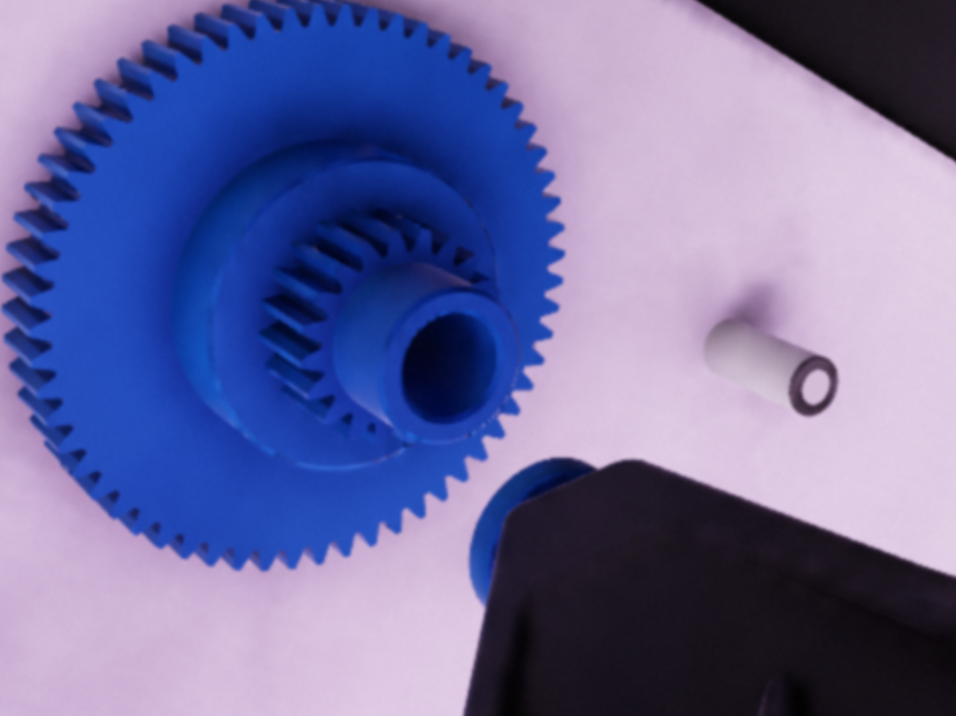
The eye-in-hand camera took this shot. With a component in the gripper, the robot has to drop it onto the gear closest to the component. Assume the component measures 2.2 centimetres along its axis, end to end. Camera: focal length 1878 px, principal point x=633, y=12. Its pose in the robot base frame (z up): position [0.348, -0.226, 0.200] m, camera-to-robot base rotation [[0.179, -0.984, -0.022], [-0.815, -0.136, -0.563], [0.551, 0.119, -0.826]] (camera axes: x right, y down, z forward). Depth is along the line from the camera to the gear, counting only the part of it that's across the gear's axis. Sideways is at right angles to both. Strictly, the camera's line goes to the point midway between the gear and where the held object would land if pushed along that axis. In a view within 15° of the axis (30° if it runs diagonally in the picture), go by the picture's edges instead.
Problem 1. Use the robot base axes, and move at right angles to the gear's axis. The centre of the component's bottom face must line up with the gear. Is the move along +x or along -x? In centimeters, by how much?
+x, 0.82 cm
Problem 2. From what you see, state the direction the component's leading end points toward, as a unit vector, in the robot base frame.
[0.02, 0.00, -1.00]
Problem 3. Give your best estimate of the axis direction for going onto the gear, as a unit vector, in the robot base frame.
[0.00, 0.00, -1.00]
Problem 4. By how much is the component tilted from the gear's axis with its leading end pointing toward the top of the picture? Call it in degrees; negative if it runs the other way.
1
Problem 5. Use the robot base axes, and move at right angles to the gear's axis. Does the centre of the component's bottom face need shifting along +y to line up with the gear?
no
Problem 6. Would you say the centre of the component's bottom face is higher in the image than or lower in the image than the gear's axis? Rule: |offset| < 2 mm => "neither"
lower
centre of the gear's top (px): x=452, y=366
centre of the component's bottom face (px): x=543, y=539
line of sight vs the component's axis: 39°
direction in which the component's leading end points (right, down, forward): [-0.54, -0.14, 0.83]
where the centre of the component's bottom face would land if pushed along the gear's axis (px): x=415, y=452
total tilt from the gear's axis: 1°
